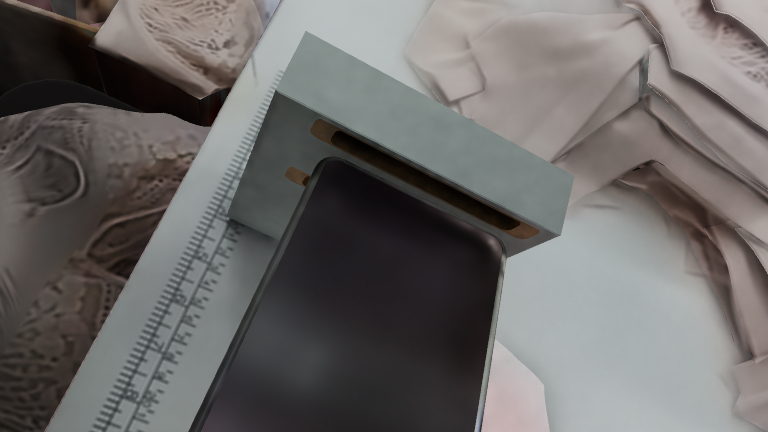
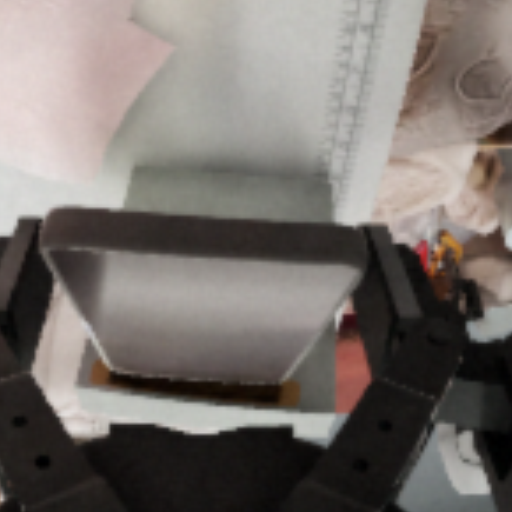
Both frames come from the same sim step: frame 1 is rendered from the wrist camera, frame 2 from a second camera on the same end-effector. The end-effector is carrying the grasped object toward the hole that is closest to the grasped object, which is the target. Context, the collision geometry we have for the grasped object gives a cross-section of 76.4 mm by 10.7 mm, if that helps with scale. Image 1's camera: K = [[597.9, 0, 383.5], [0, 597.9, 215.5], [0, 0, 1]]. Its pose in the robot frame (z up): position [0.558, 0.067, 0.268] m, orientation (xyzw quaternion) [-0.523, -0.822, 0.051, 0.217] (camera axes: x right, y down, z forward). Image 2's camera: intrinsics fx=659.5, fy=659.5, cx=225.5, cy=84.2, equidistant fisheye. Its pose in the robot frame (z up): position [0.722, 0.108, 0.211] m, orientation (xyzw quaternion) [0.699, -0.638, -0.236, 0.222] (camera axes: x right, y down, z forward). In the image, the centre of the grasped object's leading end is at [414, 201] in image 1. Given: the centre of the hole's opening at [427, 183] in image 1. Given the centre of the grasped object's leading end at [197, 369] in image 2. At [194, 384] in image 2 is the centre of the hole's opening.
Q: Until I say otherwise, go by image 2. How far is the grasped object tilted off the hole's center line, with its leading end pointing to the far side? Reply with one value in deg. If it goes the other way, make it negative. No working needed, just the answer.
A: 17
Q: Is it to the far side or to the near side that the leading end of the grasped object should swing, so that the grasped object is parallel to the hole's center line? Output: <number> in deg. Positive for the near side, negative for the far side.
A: 17
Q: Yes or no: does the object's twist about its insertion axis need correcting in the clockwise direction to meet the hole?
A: Yes
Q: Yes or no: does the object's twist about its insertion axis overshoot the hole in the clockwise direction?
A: No
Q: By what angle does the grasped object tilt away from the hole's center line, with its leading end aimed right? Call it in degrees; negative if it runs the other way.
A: 0
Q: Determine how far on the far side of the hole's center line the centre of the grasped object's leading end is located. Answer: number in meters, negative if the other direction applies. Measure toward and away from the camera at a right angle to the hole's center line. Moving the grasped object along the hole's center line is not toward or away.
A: 0.004
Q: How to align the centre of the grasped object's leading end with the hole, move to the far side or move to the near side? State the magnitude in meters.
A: Near side, 0.004 m
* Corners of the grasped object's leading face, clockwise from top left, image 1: [333, 151], [503, 234], [489, 248], [325, 168]
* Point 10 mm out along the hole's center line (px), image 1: [418, 206]
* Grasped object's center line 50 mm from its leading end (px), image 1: [380, 314]
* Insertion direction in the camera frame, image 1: [0.32, -0.86, 0.40]
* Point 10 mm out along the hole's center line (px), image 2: [194, 374]
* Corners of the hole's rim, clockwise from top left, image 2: [111, 362], [282, 381], [281, 403], [106, 383]
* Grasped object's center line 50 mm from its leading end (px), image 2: [198, 344]
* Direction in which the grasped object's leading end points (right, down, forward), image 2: [-0.05, 0.58, 0.81]
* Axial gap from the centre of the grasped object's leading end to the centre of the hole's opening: 0.007 m
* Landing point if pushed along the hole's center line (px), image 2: [197, 376]
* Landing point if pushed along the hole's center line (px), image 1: [420, 186]
